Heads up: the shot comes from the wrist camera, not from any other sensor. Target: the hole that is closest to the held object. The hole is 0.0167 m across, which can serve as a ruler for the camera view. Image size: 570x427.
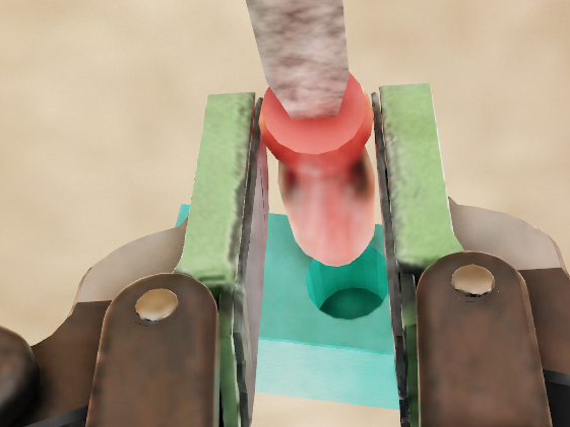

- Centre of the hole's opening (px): [348, 278]
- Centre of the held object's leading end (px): [336, 237]
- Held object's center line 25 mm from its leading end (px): [329, 196]
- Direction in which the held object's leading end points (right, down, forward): [0.03, 0.37, 0.93]
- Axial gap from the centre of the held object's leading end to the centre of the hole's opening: 2.3 mm
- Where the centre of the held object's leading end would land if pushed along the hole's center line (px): [336, 242]

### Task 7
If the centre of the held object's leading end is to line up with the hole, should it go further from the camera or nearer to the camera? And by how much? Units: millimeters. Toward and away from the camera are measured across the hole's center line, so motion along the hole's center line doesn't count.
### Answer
Nearer, 8.2 mm

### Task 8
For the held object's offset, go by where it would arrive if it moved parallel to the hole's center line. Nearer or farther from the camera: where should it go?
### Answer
nearer

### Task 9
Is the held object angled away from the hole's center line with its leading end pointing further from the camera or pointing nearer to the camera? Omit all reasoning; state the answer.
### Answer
Further

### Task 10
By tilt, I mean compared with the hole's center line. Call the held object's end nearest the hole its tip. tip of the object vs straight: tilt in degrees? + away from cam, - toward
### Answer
+9°
